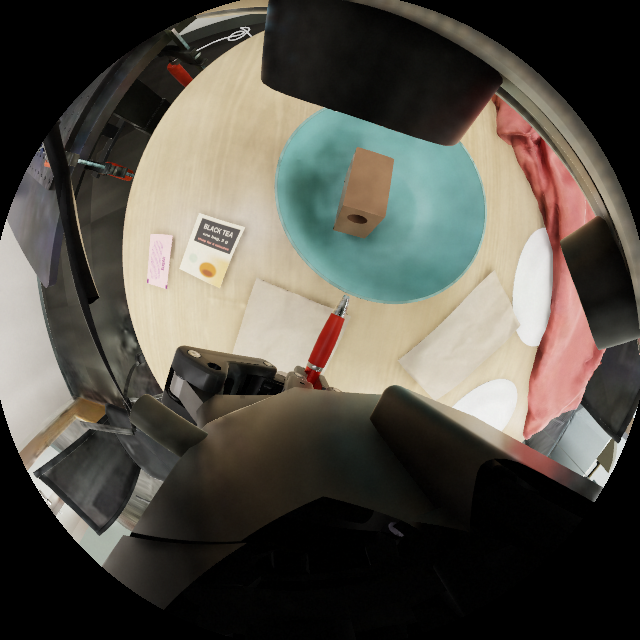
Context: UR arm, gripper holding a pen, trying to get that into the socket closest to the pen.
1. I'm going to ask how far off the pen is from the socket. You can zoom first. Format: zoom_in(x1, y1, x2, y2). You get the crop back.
zoom_in(230, 140, 470, 380)
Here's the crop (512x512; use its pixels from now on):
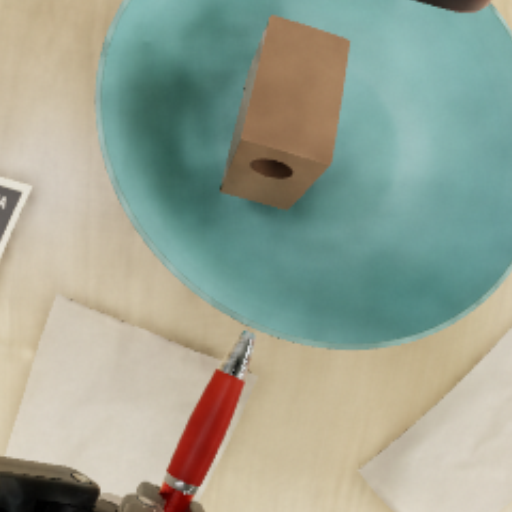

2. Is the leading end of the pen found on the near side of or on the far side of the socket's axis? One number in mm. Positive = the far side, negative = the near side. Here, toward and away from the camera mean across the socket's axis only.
+3.0

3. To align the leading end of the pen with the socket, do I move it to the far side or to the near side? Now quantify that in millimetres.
Near side, 3.0 mm

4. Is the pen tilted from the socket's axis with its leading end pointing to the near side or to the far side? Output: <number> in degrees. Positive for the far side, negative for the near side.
-1

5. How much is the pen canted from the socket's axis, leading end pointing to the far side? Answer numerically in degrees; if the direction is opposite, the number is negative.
-1

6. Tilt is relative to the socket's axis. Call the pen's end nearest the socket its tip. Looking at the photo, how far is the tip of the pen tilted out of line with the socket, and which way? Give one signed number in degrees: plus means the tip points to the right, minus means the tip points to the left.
11°

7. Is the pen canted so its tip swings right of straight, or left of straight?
Right

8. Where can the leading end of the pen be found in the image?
(250, 332)

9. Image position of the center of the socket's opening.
(271, 168)

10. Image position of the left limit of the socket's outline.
(249, 164)

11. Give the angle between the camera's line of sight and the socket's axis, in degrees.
66°

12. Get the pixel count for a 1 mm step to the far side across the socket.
1.2

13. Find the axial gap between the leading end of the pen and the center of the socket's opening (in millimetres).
55.2 mm

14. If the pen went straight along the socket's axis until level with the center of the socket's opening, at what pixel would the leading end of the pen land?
(284, 175)

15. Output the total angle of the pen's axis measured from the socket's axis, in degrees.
11°
